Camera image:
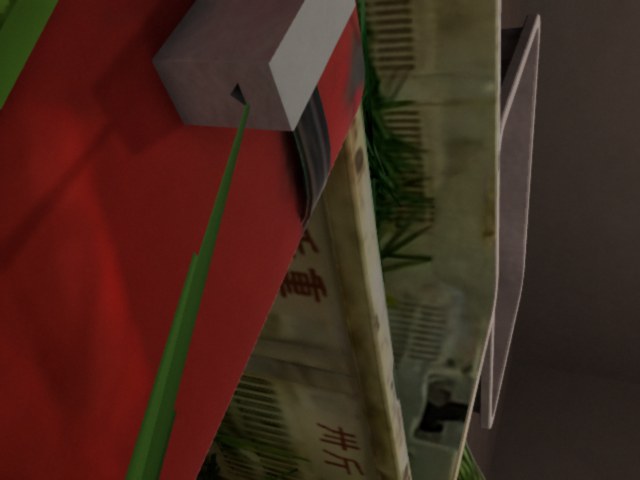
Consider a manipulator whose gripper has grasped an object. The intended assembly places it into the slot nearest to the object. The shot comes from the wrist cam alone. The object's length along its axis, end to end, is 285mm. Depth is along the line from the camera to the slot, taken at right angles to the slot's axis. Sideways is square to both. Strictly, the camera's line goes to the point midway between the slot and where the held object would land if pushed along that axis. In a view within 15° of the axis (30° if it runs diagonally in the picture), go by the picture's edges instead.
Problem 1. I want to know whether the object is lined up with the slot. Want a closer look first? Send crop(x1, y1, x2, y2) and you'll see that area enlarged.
crop(130, 20, 340, 230)
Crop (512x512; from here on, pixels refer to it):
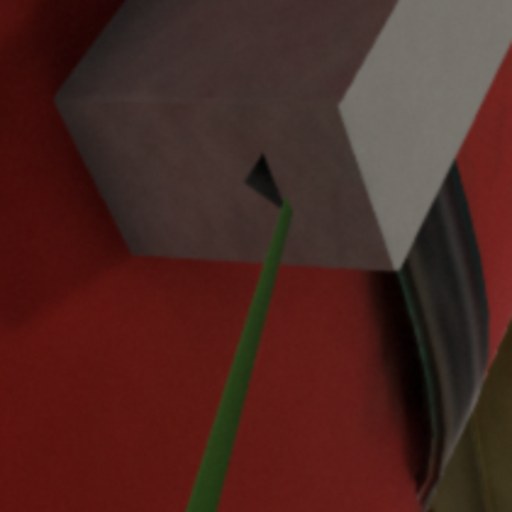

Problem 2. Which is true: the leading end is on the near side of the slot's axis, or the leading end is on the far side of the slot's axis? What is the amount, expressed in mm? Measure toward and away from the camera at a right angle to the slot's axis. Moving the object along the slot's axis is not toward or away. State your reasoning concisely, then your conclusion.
Leading end at x=286, y=203, slot at x=259, y=183
Gap along the axis ≈ 3.5 mm
Pushed straight in, it lands at x=302, y=175
Its miss has a component of 29.2 px to the near side
Scale that way ≈ 7.81 px/mm
Offset = 29.2 / 7.81 = 3.7 mm
Answer: 3.7 mm to the near side

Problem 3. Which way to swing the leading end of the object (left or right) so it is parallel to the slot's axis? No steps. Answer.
right

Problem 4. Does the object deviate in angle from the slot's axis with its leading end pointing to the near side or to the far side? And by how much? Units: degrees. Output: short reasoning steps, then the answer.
Leading end at x=286, y=203
20 mm back along its center line: x=236, y=376
If it were straight, that would be at x=187, y=378
The difference has a component of 20.6 px to the near side
At about 7.37 px/mm, that's 20.6 / 7.37 = 2.8 mm
Its tail end leans asin(2.8 / 20) = 8° that way, so its leading end points to the far side
Answer: 8° to the far side

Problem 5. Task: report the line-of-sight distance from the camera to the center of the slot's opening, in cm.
14.2 cm

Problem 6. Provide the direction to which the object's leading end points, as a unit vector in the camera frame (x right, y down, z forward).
[0.12, -0.78, 0.61]
